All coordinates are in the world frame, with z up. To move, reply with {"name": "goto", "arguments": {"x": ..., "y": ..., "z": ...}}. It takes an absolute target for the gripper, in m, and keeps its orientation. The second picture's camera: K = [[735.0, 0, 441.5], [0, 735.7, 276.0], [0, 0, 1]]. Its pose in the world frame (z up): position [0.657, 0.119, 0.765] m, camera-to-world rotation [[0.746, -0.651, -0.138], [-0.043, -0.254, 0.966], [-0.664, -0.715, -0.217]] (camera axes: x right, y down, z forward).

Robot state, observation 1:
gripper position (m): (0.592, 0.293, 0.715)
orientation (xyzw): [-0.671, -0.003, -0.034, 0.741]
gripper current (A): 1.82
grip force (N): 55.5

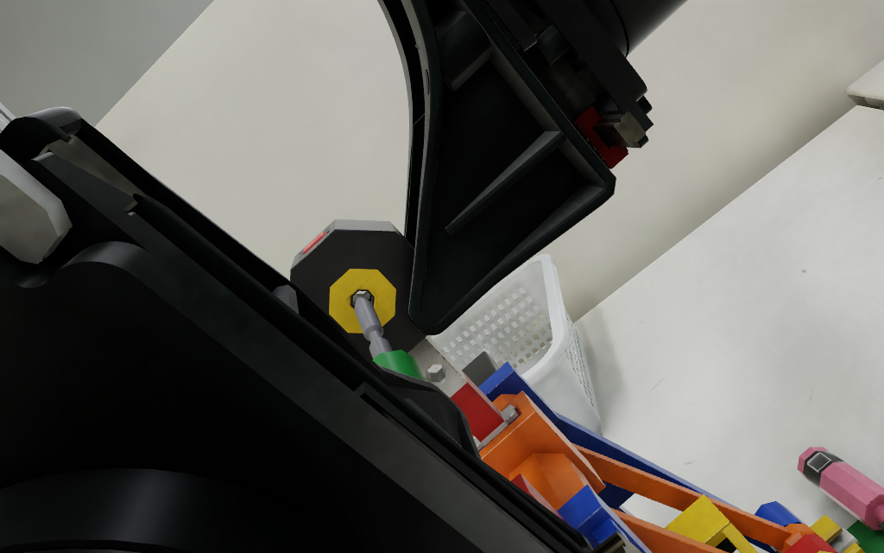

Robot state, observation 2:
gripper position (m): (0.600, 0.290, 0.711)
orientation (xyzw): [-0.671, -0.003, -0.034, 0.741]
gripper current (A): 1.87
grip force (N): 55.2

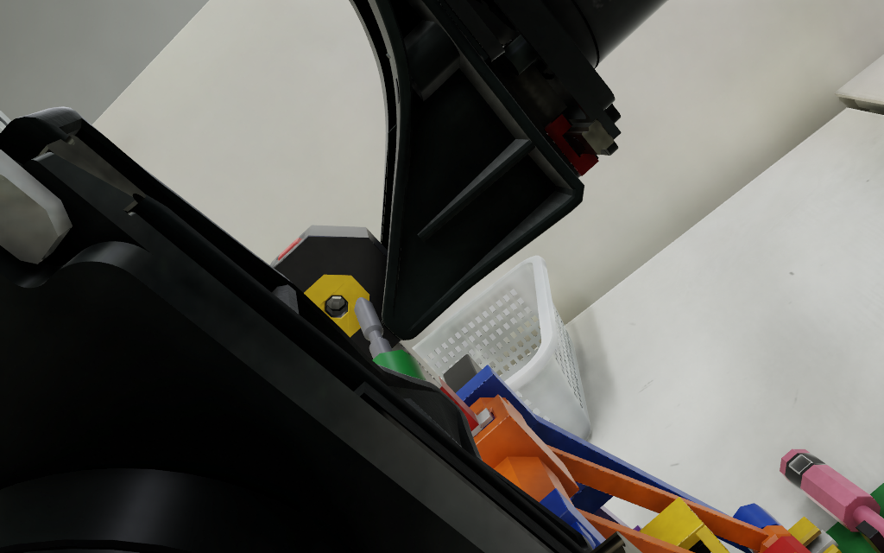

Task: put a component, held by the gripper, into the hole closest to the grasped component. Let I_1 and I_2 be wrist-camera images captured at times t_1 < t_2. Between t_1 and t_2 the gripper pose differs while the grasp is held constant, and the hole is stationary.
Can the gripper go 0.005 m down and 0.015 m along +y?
{"name": "goto", "arguments": {"x": 0.600, "y": 0.305, "z": 0.706}}
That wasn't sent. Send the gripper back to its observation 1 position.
{"name": "goto", "arguments": {"x": 0.592, "y": 0.293, "z": 0.715}}
